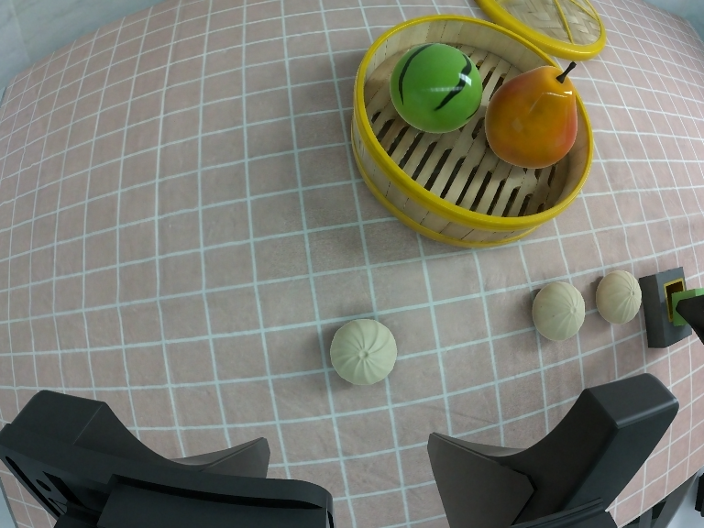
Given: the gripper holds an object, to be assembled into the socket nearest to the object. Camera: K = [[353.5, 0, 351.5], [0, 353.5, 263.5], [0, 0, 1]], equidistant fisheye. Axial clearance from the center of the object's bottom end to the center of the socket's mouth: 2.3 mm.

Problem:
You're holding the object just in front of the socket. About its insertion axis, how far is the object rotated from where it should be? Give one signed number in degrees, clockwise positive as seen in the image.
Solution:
+8°

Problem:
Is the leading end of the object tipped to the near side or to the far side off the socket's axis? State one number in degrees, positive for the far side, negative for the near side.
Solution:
-3

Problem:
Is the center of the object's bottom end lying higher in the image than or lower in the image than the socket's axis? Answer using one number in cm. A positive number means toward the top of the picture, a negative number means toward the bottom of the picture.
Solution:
-1.05
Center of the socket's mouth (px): (676, 299)
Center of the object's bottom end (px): (680, 308)
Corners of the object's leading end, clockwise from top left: (671, 293), (685, 292), (687, 323), (673, 326)
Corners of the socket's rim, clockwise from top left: (665, 286), (681, 280), (686, 312), (670, 319)
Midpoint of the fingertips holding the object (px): (684, 301)
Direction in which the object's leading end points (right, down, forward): [-0.07, 0.18, 0.98]
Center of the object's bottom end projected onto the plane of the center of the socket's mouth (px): (678, 309)
